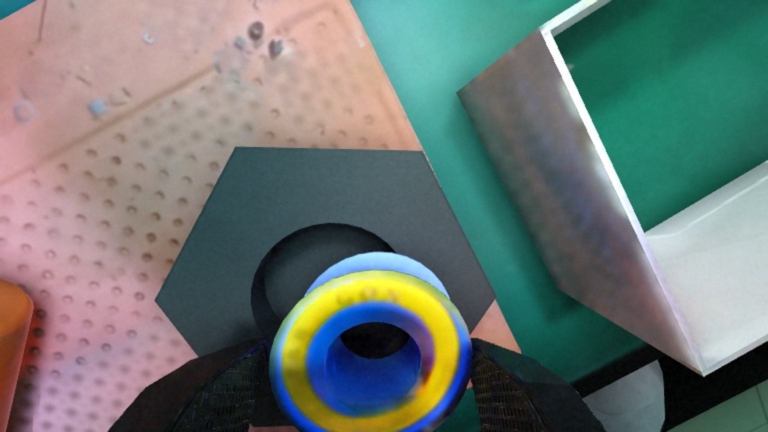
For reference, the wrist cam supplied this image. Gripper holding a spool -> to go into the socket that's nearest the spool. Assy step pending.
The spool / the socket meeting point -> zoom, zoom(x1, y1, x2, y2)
zoom(240, 62, 610, 432)
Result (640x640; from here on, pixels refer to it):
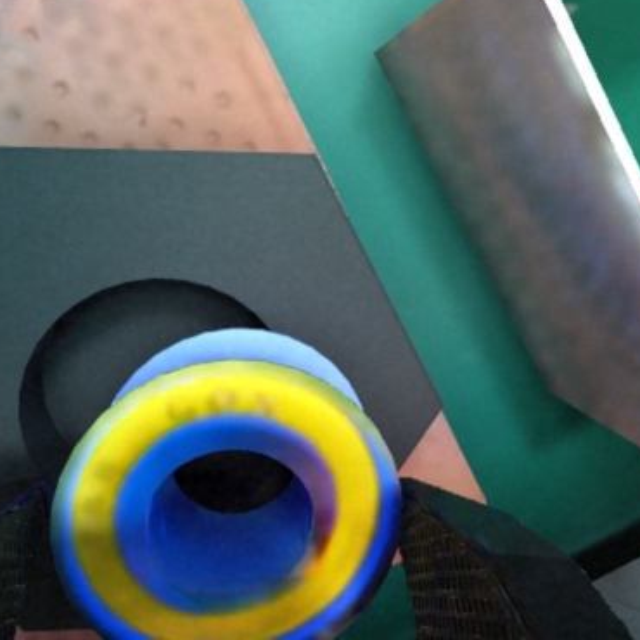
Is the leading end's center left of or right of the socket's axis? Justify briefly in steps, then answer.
Leading end at [235, 454], socket at [159, 410]
Gap along the axis ≈ 1.7 mm
Pushed straight in, it lands at [234, 449]
Its miss has a component of 76.4 px right
Scale that way ≈ 6.16 px/mm
Offset = 76.4 / 6.16 = 12.4 mm
So: Right
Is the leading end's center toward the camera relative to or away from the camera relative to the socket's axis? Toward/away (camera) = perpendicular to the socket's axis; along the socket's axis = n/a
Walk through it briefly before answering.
Leading end at [235, 454], socket at [159, 410]
Gap along the axis ≈ 1.7 mm
Pushed straight in, it lands at [234, 449]
Its miss has a component of 38.3 px away from the camera
Scale that way ≈ 5.68 px/mm
Offset = 38.3 / 5.68 = 6.7 mm
So: Away
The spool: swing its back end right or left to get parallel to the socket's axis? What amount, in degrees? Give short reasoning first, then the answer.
Leading end at [235, 454]
20 mm back along its center line: [242, 532]
If it were straight, that would be at [242, 535]
The difference has a component of 1.0 px left
At about 7.8 px/mm, that's 1.0 / 7.8 = 0.1 mm
Its back end leans asin(0.1 / 20) = 0° that way
So: 0°
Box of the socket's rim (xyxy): [19, 279, 295, 530]
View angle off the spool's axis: 28°
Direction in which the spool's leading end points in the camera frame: [-0.07, -0.18, 0.98]
